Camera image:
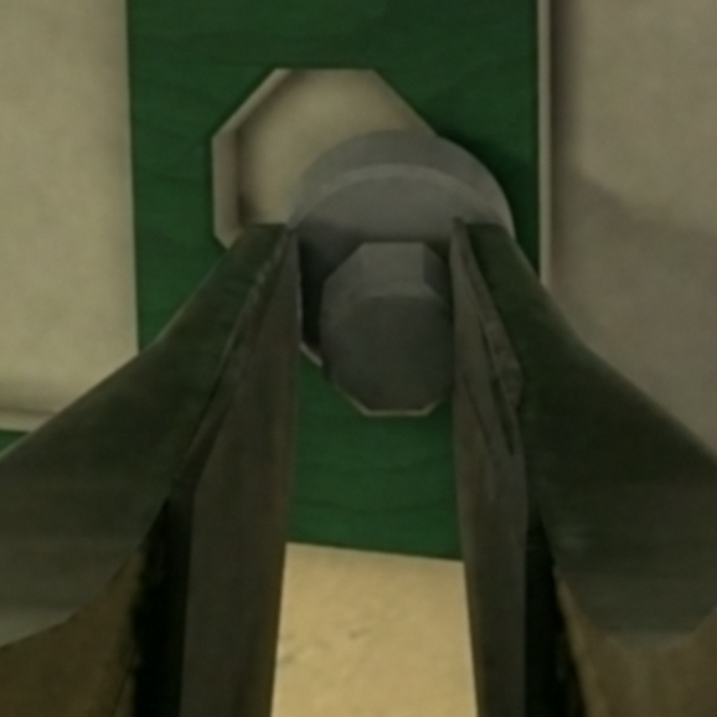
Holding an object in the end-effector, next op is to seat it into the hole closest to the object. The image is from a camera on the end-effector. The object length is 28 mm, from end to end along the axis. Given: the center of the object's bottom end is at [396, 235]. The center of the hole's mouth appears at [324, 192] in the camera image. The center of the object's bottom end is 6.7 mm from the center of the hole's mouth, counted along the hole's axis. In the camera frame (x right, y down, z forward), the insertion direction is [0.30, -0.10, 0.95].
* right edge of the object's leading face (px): [512, 231]
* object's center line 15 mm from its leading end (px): [395, 294]
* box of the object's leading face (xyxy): [281, 126, 512, 339]
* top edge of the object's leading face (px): [396, 126]
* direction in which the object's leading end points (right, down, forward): [0.06, -0.30, 0.95]
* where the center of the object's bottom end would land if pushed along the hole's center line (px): [410, 224]

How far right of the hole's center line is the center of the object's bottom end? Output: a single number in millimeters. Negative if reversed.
10.5

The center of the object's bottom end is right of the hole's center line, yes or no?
yes

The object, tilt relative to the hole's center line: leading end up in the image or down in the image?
up

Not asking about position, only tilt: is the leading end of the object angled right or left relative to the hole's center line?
left

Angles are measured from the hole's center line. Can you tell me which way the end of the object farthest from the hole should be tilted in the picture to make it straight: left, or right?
Left

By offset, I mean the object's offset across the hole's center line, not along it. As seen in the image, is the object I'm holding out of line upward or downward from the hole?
downward

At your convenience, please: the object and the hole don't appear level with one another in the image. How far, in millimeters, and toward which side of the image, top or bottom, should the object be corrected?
Toward the top, 3.2 mm
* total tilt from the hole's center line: 18°
